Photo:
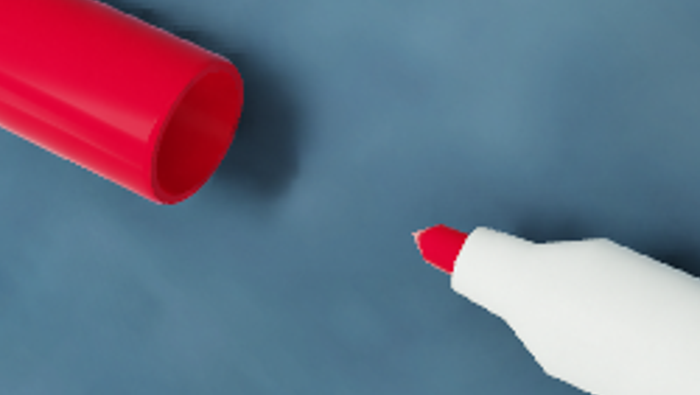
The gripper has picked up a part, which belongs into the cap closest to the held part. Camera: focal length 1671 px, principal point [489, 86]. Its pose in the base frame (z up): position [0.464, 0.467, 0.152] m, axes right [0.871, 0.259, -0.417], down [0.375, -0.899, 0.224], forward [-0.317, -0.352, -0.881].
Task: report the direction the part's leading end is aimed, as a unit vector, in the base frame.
[-1.00, -0.03, -0.01]

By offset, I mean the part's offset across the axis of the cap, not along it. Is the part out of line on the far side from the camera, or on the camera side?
On the camera side, 2.0 mm.

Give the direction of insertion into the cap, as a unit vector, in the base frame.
[-1.00, 0.00, 0.00]

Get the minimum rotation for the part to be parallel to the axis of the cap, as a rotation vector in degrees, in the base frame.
[0, 1, -2]
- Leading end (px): [412, 233]
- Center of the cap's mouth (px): [198, 133]
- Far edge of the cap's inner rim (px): [224, 146]
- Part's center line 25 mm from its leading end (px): [638, 333]
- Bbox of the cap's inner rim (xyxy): [156, 71, 237, 195]
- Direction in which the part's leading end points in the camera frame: [-0.87, -0.35, 0.34]
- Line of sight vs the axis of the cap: 63°
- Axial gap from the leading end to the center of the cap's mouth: 27.3 mm
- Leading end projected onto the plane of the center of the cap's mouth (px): [190, 128]
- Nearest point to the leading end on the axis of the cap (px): [418, 237]
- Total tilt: 2°
